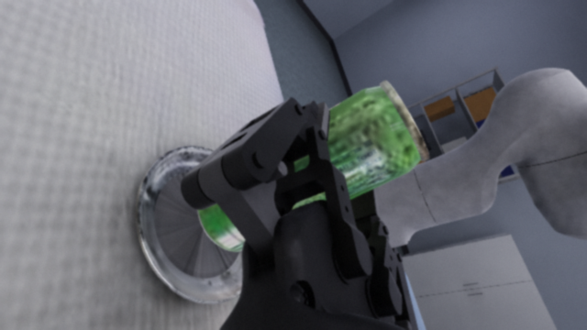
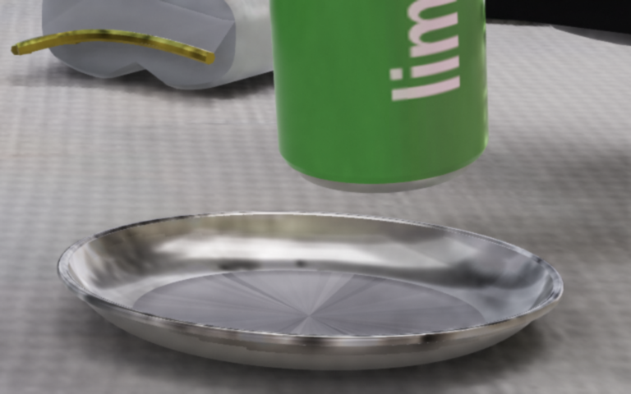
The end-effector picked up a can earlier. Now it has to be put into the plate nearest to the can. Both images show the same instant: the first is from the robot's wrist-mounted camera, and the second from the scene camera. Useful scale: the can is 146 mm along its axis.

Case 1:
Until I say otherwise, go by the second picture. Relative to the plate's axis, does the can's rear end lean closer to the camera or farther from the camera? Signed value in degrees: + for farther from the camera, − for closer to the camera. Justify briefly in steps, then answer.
If it were straight, the can would be seen about 78° from end-on
It's seen about 70° from end-on
Its rear end leans 78 - 70 = 8° closer to the camera, so its leading end points farther from the camera
=> -8

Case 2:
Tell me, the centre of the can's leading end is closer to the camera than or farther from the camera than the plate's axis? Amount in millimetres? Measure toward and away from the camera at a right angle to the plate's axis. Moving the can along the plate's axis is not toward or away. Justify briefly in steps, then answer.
The second picture: leading end at (384, 161), plate at (310, 267)
The first picture: leading end at (221, 217), plate at (215, 217)
Let g be the gap along the axis, d the offset away from the second picture's camera, and s the offset to the right in the second picture
s ≈ 18.5 mm
In the second picture it looks 29.6 mm out along the axis: 0.97 g + 0.25 d = 29.6
In the first picture it looks 2.0 mm across the axis (down is positive): 0.9 d - 0.43 s = 2.0
Solving: g = 27.7 mm, d = 11.1 mm
=> Farther, 11.1 mm

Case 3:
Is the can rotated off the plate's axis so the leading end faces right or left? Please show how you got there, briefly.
Leading end at (384, 161)
30 mm back along its center line: (379, 56)
If it were straight, that would be at (389, 52)
The difference has a component of 10.4 px left
At about 3.74 px/mm, that's 10.4 / 3.74 = 2.8 mm
Its rear end leans asin(2.8 / 30) = 5° that way, so its leading end points right
=> Right
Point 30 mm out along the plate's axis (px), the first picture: (240, 207)
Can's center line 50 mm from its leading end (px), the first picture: (275, 189)
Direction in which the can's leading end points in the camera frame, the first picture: [-0.83, 0.46, 0.31]
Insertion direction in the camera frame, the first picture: [-0.81, 0.36, 0.45]
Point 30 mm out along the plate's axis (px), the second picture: (315, 158)
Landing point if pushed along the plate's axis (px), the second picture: (379, 261)
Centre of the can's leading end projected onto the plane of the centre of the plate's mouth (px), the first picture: (197, 227)

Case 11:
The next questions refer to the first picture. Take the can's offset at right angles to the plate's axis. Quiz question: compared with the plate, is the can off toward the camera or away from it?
Toward it

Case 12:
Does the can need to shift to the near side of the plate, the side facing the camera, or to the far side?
far
